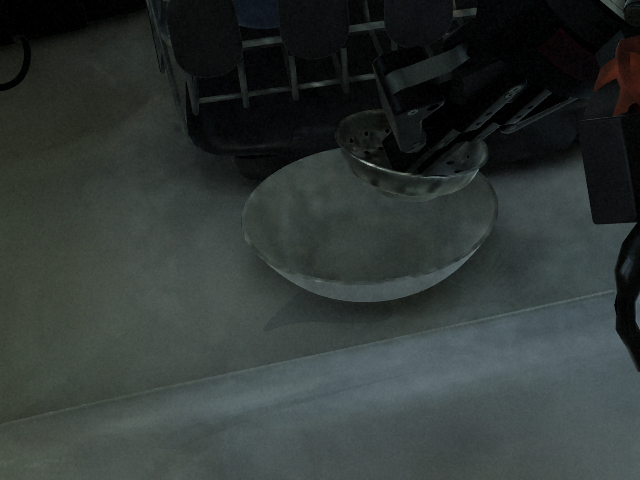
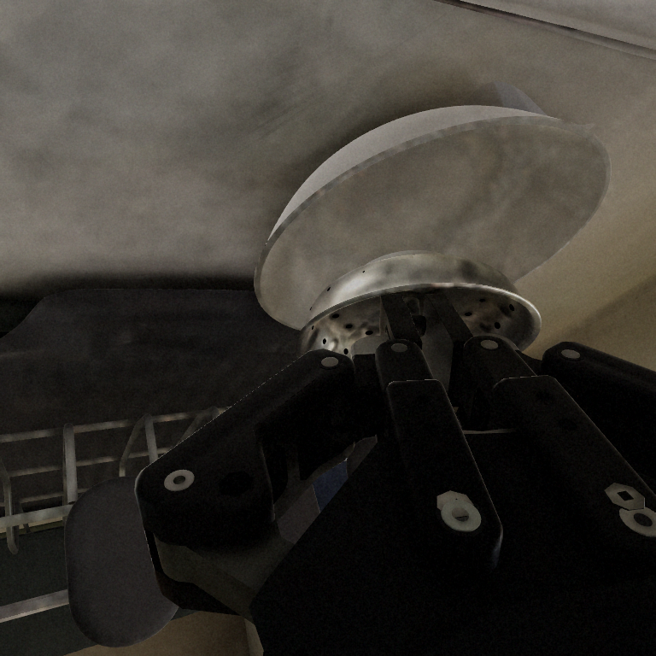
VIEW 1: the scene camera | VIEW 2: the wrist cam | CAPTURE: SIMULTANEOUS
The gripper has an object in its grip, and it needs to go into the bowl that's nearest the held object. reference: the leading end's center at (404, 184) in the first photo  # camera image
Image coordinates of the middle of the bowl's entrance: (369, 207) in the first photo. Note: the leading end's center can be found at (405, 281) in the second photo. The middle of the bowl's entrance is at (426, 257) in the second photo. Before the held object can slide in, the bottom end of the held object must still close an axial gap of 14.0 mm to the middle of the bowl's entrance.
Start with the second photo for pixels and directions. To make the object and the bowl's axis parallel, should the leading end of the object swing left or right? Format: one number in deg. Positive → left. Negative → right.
+10.6

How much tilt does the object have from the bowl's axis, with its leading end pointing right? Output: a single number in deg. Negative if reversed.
+10.6

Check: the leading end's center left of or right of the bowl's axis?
Left

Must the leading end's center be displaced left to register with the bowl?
No

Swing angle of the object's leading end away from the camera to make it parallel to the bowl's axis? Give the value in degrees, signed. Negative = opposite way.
-6.9

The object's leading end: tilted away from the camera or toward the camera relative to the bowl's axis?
Away

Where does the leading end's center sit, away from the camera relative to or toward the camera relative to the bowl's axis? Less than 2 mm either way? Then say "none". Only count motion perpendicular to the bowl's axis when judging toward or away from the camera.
Toward
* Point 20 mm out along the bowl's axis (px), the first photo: (366, 175)
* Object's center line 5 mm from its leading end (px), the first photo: (406, 176)
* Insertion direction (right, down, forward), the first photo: [0.10, 0.82, 0.56]
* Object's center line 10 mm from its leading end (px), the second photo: (408, 305)
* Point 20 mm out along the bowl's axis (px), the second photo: (443, 301)
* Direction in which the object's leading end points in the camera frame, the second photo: [-0.04, -0.90, 0.44]
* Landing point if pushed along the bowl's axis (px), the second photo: (393, 248)
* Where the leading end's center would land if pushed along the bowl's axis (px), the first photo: (406, 206)
